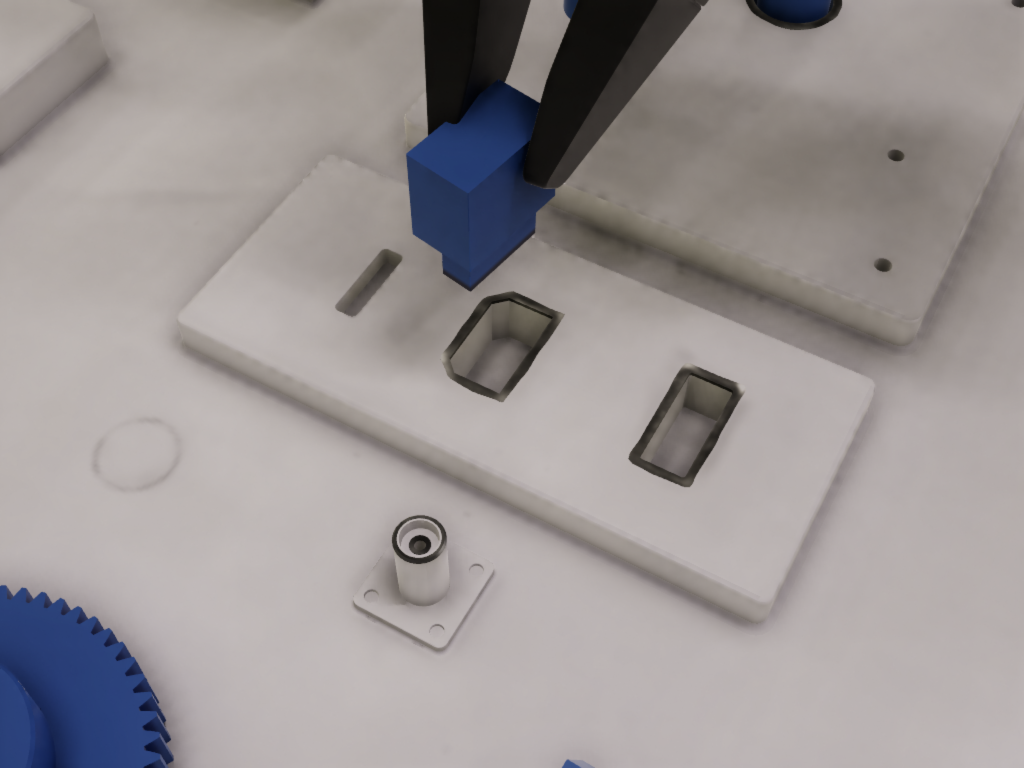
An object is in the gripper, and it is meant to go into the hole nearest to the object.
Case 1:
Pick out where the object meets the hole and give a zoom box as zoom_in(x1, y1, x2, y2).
zoom_in(210, 0, 630, 420)
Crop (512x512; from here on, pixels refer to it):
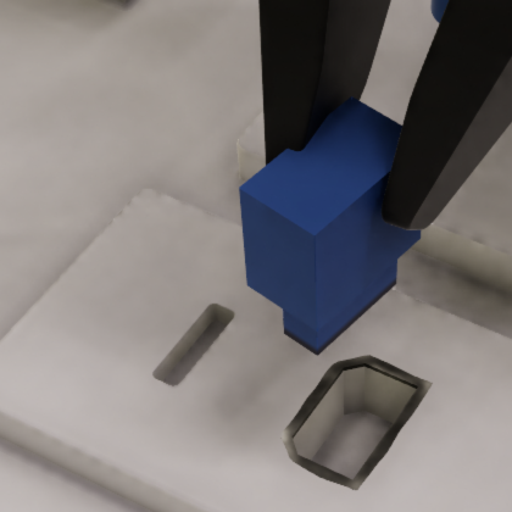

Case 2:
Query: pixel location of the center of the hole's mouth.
[352, 416]

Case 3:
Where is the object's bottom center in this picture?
[335, 304]

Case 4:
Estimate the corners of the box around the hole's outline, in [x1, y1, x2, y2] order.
[292, 364, 416, 478]

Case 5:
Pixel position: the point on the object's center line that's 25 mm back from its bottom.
[333, 169]

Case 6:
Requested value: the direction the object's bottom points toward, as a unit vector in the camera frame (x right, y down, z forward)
[-0.01, 0.57, 0.82]

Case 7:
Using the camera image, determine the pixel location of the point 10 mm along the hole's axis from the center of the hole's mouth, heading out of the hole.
[351, 373]

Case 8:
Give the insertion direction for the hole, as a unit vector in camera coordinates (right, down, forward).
[0.00, 0.59, 0.81]

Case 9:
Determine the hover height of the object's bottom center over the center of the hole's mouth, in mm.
23.2 mm

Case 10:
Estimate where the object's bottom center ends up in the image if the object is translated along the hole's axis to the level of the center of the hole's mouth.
[337, 411]

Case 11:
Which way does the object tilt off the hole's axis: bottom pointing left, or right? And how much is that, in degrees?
0°

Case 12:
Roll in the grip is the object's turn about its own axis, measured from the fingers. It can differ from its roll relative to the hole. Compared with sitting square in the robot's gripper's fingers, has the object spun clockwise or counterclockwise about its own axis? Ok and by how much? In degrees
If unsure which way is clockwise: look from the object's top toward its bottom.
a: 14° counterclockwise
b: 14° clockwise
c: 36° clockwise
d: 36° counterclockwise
b

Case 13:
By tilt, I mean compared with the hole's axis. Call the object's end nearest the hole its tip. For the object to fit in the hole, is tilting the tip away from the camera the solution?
No

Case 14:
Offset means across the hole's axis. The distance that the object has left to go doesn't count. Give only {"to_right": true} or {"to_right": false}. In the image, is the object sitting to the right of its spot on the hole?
{"to_right": false}

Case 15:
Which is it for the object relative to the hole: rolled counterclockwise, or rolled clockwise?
Clockwise

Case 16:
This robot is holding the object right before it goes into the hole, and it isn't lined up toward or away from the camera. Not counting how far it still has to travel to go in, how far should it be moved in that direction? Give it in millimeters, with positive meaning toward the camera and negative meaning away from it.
+1.1 mm

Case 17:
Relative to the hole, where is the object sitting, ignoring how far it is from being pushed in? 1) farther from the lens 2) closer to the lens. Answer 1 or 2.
1

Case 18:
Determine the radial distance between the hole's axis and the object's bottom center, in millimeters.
2.4 mm
